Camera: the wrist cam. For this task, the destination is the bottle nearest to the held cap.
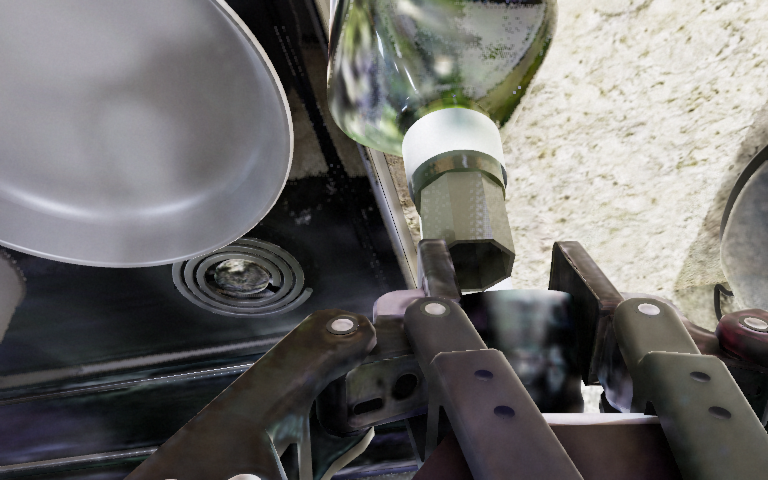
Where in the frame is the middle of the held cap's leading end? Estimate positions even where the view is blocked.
(509, 300)

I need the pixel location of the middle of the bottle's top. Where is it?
(470, 267)

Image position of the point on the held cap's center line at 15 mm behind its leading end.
(513, 362)

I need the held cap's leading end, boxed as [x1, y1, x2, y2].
[446, 288, 574, 311]

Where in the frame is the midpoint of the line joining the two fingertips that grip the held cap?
(497, 271)

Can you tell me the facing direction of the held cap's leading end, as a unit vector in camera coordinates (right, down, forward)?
[-0.01, -0.96, 0.27]

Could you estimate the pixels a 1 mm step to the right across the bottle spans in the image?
3.6

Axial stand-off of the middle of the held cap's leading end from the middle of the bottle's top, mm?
18.5 mm

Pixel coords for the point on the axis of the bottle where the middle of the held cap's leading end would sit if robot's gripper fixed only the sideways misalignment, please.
(478, 323)

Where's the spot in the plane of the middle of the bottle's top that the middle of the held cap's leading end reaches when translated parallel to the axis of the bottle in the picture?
(498, 243)

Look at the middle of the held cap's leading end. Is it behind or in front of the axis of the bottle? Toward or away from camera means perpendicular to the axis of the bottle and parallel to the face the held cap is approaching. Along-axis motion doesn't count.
In front

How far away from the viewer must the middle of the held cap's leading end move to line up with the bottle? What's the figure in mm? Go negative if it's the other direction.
8.5

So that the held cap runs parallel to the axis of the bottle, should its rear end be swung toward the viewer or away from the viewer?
Toward

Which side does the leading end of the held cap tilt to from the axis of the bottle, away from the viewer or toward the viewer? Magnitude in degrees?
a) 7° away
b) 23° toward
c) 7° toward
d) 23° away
b

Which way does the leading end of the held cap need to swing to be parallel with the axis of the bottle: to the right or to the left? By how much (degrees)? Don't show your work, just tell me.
Left, 7°

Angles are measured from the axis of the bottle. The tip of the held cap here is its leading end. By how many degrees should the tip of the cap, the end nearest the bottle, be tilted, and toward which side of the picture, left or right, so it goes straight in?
7° to the left
